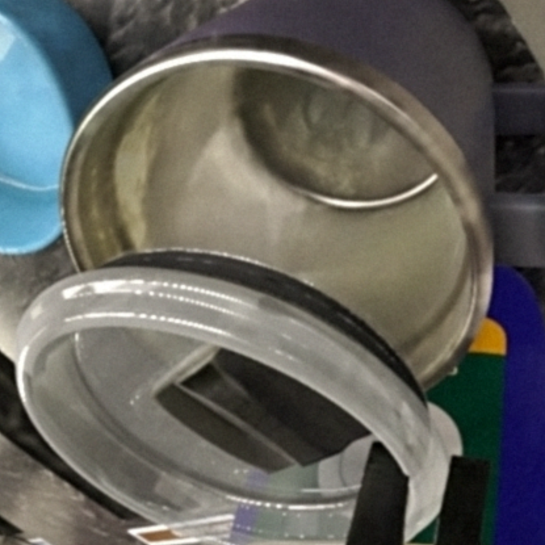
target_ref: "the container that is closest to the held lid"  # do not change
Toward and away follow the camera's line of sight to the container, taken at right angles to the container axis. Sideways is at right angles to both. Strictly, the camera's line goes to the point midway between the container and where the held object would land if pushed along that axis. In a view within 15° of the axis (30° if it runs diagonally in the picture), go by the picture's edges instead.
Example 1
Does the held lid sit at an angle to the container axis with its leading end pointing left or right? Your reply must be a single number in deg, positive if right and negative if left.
-1
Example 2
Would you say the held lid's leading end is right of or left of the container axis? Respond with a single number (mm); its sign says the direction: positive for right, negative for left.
8
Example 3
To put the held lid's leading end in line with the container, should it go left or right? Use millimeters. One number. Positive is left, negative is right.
8
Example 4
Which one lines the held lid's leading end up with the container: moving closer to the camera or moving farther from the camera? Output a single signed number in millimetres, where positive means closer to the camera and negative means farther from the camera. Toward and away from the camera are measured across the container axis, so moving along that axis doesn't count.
20
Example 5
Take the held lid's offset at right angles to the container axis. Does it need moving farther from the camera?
No.
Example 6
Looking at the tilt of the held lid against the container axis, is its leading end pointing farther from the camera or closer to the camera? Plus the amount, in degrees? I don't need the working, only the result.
Closer, 1°
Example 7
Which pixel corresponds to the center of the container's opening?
(252, 275)
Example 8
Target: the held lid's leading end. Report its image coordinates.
(239, 394)
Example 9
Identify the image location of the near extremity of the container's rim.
(340, 92)
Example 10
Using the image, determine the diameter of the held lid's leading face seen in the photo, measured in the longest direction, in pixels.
375 px
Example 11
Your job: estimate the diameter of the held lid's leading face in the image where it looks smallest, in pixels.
218 px
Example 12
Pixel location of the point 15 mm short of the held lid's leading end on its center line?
(215, 454)
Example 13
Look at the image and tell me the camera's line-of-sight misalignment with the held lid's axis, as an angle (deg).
57°
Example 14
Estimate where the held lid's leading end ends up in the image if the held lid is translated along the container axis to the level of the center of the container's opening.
(257, 351)
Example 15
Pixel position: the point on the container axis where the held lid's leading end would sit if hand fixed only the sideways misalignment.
(229, 319)
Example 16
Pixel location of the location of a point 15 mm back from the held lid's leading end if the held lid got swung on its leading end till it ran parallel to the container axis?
(214, 454)
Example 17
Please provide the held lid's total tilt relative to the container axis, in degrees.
1°
